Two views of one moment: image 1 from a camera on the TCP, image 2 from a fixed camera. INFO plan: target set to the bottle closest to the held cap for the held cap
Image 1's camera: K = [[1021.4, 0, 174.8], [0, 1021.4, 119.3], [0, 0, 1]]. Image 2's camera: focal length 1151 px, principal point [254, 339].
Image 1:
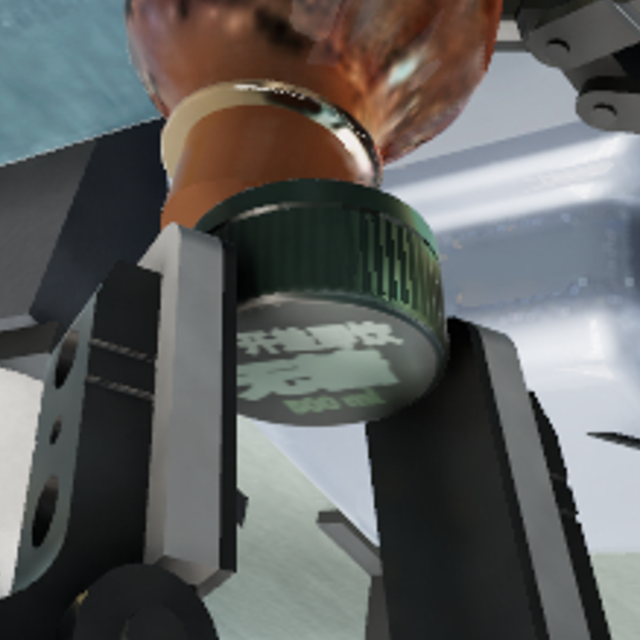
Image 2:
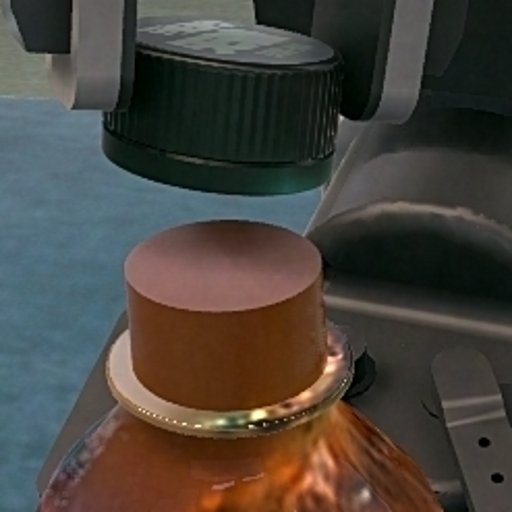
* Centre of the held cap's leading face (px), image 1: [309, 256]
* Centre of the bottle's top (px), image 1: [248, 240]
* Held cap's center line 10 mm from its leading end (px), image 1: [312, 326]
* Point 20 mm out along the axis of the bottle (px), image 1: [219, 366]
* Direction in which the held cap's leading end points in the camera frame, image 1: [0.06, -0.73, 0.68]
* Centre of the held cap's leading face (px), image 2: [217, 159]
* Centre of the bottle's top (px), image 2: [223, 261]
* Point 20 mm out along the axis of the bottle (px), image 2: [218, 110]
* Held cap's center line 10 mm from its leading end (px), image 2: [225, 84]
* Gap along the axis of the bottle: 8 mm
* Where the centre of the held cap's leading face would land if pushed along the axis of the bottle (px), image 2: [219, 216]
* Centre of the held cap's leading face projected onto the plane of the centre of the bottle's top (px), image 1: [318, 204]

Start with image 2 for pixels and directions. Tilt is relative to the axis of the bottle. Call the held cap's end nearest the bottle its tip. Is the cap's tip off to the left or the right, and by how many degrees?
The left, 8°

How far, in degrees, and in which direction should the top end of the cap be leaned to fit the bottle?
8° to the left

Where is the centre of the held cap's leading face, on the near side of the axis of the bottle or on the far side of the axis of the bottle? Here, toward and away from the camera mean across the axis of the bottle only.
Far side

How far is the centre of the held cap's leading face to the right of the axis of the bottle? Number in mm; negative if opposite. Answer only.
0

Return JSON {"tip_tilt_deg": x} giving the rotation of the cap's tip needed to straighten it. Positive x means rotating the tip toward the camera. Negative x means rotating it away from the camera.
{"tip_tilt_deg": -6}

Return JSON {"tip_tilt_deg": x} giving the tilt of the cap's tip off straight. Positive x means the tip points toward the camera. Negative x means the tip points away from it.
{"tip_tilt_deg": 6}
